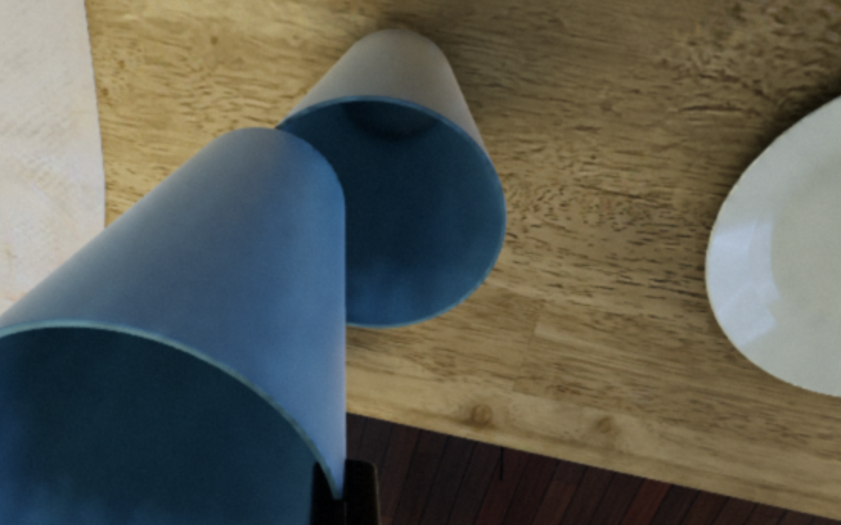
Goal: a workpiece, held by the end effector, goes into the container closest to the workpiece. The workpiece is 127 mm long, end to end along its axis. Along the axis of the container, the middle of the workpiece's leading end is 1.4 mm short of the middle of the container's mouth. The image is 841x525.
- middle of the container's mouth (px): (369, 222)
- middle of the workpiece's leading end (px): (265, 198)
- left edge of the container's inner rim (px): (245, 185)
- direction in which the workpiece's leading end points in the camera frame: [0.18, -0.50, 0.84]
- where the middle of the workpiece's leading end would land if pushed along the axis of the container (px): (266, 196)
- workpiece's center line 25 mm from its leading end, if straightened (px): (249, 238)
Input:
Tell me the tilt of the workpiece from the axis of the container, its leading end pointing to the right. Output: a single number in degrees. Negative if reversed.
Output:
1
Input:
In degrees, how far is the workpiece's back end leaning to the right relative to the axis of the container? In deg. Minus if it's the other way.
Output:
-1
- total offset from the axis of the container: 34.7 mm
